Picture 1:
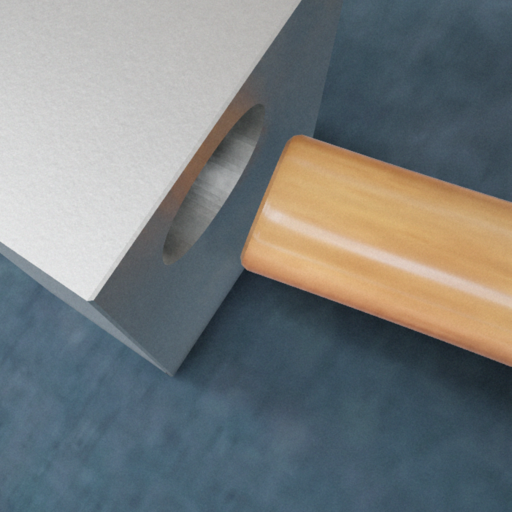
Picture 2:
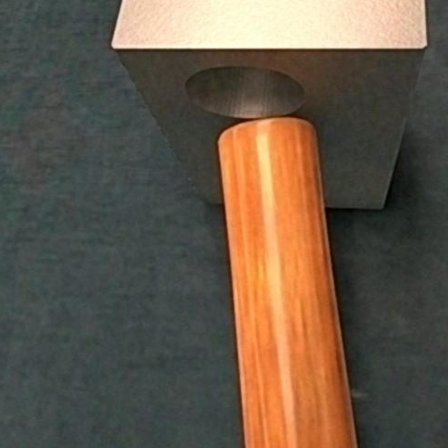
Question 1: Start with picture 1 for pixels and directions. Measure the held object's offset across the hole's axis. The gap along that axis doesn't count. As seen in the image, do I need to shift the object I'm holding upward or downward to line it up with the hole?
downward
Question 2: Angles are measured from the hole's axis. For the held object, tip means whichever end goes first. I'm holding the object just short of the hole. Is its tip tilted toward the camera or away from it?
Toward the camera.
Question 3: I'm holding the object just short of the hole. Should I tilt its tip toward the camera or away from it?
Away from the camera.
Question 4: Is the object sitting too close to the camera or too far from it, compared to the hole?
Too far
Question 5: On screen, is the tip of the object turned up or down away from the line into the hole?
down
